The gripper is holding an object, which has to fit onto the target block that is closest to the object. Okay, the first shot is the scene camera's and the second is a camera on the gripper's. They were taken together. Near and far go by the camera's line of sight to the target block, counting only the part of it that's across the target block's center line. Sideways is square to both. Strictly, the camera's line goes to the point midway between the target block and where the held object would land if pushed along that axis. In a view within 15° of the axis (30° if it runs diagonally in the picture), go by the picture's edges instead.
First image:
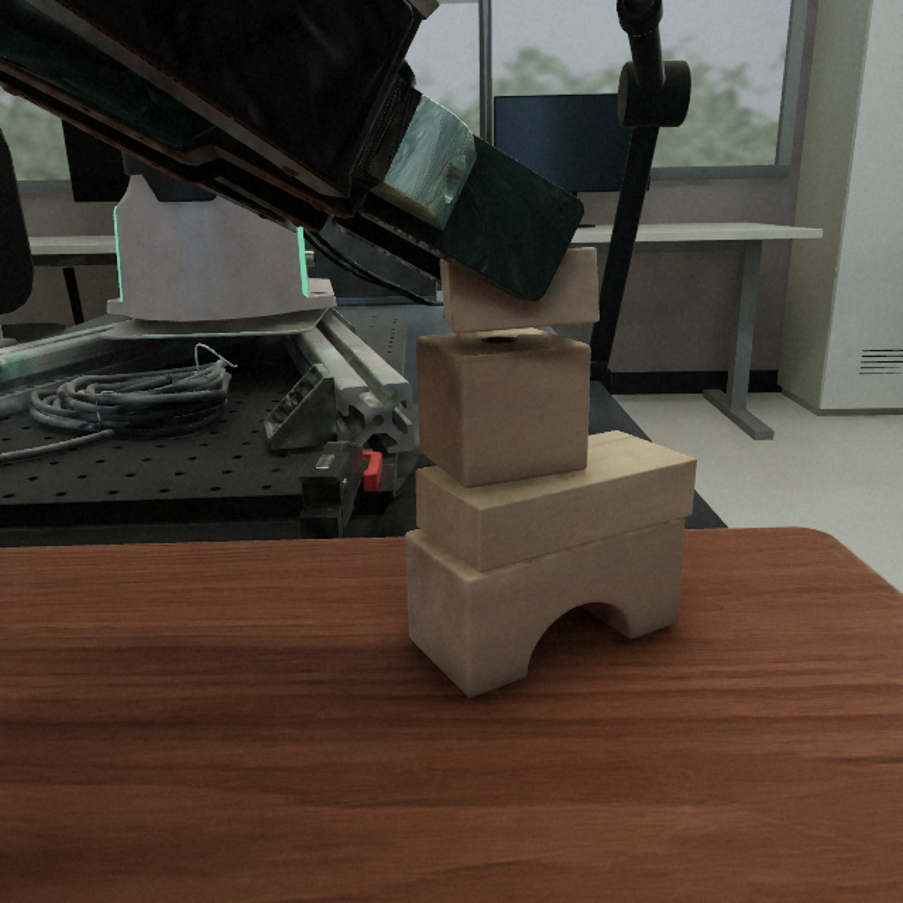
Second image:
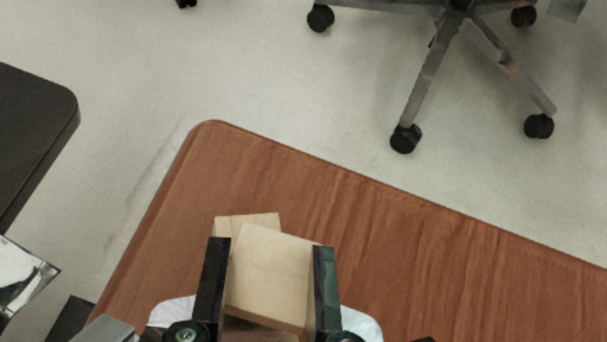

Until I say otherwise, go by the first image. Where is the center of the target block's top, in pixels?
(499, 339)

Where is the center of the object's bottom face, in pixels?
(516, 323)

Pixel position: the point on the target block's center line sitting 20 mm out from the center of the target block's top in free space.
(499, 247)

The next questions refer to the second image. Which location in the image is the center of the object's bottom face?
(269, 283)

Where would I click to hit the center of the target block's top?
(245, 287)

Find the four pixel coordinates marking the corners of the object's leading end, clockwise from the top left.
(242, 234), (320, 257), (299, 336), (216, 311)

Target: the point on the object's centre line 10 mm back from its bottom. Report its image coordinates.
(271, 275)

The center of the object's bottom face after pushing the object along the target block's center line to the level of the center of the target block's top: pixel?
(268, 287)

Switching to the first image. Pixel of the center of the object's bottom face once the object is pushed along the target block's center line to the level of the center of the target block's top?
(516, 345)

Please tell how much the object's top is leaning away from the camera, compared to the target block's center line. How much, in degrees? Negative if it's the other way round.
4.2

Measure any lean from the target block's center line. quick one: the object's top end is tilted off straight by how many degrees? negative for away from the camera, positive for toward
-4.2°

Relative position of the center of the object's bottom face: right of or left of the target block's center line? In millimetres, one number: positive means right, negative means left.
3.6

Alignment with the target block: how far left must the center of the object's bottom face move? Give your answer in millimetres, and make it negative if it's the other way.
3.6

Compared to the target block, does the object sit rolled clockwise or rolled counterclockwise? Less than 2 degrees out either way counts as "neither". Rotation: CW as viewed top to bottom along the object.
Clockwise

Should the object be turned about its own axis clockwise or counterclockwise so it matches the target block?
Counterclockwise

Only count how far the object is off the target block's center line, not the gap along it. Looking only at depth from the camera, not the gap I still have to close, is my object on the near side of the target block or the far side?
It's on the near side.

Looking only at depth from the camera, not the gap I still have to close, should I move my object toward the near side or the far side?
Toward the far side.

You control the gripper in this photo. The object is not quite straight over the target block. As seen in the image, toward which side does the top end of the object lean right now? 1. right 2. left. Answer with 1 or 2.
2

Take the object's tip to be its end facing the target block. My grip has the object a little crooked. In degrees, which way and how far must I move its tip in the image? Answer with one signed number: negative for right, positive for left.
3.5°

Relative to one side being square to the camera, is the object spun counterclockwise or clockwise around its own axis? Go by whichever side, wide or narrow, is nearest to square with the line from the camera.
Counterclockwise

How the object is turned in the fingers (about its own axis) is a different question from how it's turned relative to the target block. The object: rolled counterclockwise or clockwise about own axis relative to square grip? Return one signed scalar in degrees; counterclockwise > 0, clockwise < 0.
-11.9

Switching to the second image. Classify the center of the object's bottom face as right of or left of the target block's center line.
Right
